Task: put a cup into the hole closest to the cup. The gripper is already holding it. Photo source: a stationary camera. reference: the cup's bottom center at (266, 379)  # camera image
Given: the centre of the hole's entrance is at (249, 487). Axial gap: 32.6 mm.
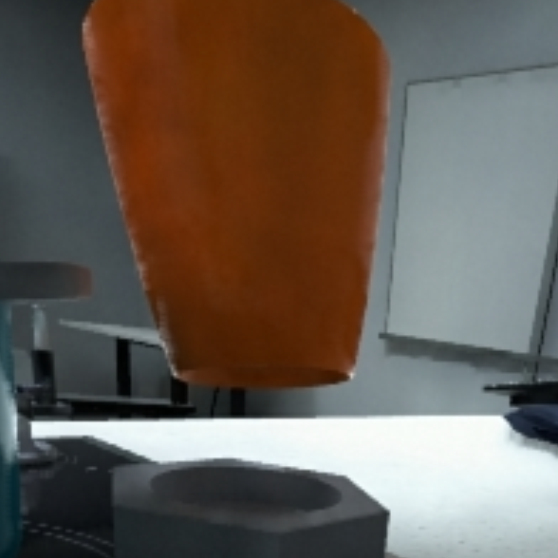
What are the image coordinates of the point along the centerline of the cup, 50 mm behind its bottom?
(253, 189)
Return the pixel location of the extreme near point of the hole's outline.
(247, 513)
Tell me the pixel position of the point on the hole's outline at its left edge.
(150, 480)
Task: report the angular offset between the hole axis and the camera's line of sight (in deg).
76°
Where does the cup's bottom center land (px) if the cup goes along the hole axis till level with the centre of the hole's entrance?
(261, 489)
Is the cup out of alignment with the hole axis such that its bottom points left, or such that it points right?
right
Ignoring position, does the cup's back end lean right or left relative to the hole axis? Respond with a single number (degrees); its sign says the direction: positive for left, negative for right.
6
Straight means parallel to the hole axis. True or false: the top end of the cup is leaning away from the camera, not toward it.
True
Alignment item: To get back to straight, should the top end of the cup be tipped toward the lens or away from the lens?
The top end should be tipped 12° toward the lens.
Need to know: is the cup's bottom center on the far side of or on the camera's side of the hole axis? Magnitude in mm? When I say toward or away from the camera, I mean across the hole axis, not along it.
Can't tell exactly from this view: probably between 13.0 mm to the camera's side and 2.0 mm to the far side. A closer look or another angle would help.
